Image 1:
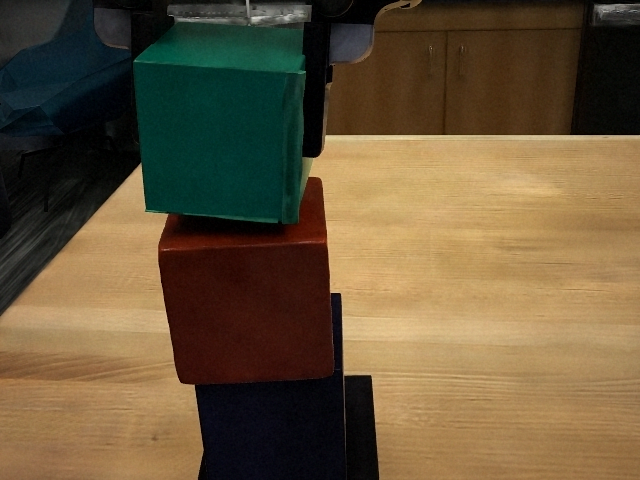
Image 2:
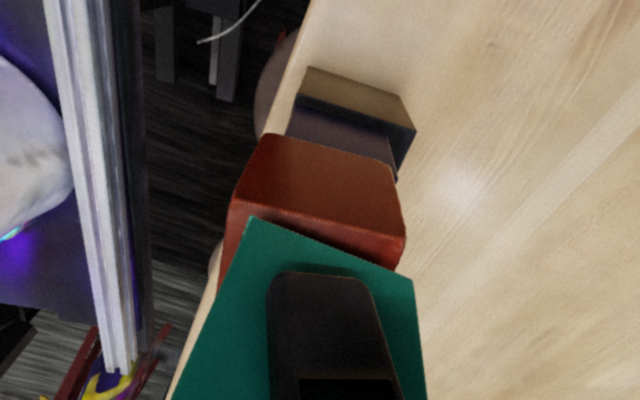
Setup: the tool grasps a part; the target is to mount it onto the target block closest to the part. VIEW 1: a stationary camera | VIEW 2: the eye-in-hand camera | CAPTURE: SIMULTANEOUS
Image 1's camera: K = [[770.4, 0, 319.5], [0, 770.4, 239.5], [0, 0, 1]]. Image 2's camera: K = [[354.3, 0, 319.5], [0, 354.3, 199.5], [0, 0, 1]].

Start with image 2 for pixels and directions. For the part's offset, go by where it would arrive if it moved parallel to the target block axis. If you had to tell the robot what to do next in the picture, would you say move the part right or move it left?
I'd say move it left.
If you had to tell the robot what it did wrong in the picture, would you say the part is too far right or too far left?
I'd say it's too far right.
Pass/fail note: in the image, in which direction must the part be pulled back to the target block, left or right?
Left
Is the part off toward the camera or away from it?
toward
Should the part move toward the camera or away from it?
away
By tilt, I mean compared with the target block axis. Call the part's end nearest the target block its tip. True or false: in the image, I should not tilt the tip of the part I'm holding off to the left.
False
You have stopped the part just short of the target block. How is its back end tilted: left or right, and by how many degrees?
Left, 3.9°
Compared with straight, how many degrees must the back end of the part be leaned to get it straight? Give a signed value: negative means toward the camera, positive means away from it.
-3.6°
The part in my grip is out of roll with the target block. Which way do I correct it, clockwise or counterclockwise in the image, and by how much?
Counterclockwise, by 7.7°.
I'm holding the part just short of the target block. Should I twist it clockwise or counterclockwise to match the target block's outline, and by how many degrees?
Counterclockwise, 7.7 degrees.
